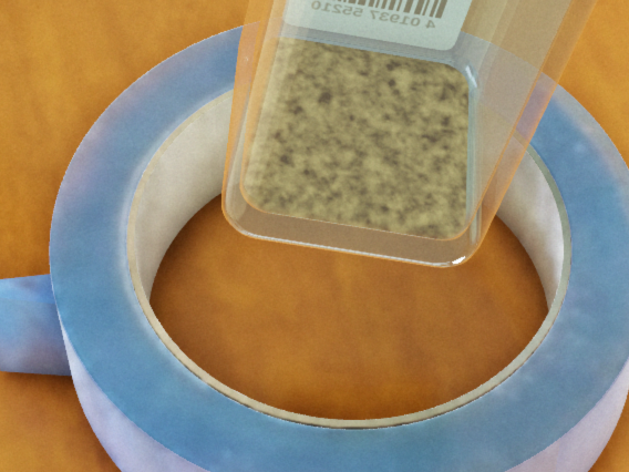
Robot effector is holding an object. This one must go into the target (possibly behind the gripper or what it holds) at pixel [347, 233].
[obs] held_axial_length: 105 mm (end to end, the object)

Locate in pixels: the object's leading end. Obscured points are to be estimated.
(352, 155)
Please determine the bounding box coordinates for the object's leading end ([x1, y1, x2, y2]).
[219, 41, 474, 277]
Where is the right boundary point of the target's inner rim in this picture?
(566, 237)
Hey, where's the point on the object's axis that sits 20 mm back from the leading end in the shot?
(377, 80)
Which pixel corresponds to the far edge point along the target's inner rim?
(350, 68)
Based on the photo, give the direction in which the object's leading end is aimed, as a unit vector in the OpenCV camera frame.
[-0.15, 0.52, 0.84]
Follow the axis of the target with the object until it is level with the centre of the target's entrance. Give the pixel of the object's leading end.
(350, 231)
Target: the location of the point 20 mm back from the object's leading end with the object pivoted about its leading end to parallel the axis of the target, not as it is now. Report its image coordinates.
(353, 76)
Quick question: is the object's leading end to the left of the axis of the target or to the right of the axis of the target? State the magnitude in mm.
0.6 mm right
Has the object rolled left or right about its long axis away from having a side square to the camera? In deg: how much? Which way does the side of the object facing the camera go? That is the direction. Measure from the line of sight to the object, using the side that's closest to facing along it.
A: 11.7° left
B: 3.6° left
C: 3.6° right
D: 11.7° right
D
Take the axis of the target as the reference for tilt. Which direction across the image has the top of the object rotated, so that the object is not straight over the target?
Right
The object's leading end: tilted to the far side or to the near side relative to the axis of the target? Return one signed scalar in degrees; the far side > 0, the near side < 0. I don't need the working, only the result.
1.3
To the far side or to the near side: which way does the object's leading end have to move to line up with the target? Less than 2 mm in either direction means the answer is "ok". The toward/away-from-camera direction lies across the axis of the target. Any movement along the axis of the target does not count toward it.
ok
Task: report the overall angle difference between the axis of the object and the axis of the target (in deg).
10.9
